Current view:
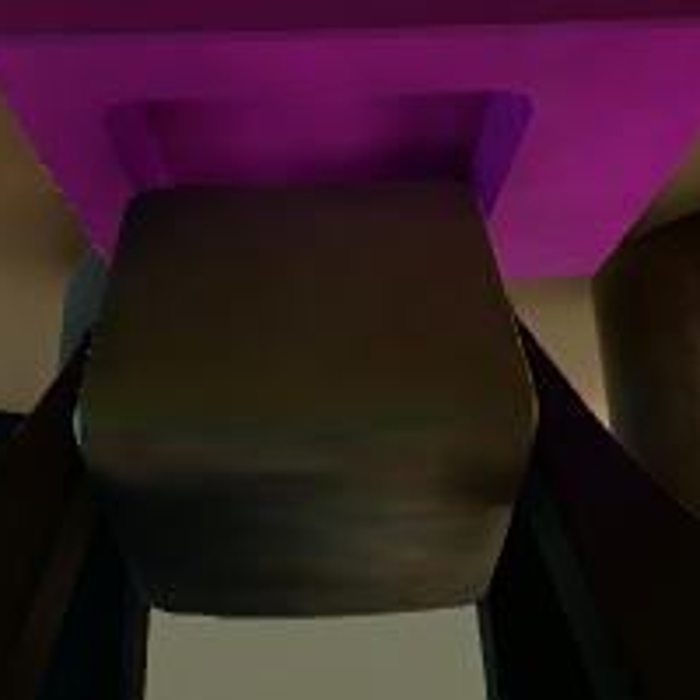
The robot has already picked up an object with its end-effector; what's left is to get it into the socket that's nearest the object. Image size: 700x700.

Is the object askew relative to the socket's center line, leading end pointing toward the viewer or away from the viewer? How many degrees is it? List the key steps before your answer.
If it were straight, the object would be seen about 73° from end-on
It's seen about 45° from end-on
Its tail end leans 73 - 45 = 28° toward the viewer, so its leading end points away from the viewer
Final answer: Away, 28 degrees
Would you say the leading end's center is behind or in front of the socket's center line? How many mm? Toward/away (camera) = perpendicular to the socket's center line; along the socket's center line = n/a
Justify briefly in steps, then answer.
Leading end at (305, 299), socket at (319, 193)
Gap along the axis ≈ 10.5 mm
Pushed straight in, it lands at (303, 222)
Its miss has a component of 29.1 px away from the viewer
Scale that way ≈ 3.2 px/mm
Offset = 29.1 / 3.2 = 9.1 mm
Final answer: Behind, 9.1 mm
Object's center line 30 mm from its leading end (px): (310, 505)
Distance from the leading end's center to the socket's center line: 9.3 mm
